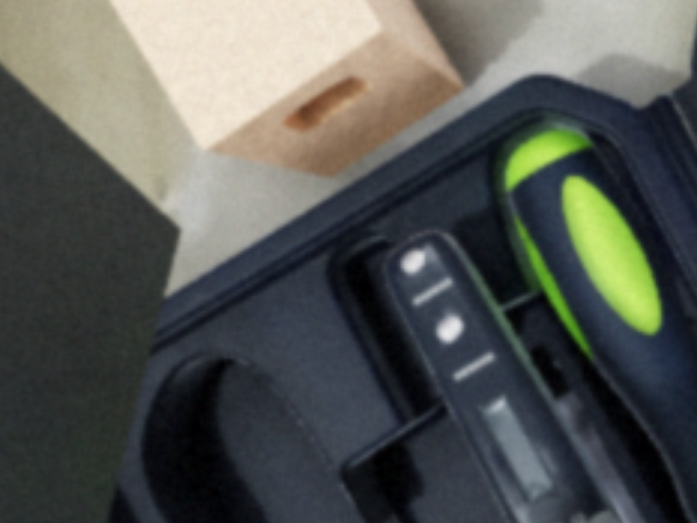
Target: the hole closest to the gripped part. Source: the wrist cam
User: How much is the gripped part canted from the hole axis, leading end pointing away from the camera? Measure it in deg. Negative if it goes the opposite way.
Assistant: 8
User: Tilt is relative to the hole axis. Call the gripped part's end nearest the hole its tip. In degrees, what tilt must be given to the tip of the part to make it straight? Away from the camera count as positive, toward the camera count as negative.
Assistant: -8°
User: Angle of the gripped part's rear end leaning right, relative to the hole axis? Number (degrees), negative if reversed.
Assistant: -2
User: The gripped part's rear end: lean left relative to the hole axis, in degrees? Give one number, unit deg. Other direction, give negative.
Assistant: 2
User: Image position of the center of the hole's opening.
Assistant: [327, 104]
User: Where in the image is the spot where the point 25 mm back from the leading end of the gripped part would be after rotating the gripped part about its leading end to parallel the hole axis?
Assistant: [479, 352]
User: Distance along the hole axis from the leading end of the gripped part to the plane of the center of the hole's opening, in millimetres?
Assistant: 32.9 mm
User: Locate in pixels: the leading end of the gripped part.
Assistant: [412, 242]
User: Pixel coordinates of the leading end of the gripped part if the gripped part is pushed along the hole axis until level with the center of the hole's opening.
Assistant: [324, 98]
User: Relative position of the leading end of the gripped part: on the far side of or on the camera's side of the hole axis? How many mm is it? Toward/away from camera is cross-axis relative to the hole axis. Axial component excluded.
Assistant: 3.7 mm to the camera's side
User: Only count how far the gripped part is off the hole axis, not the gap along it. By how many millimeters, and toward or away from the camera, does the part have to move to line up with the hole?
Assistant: 3.7 mm away from the camera.
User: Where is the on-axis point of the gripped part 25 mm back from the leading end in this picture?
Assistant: [473, 353]
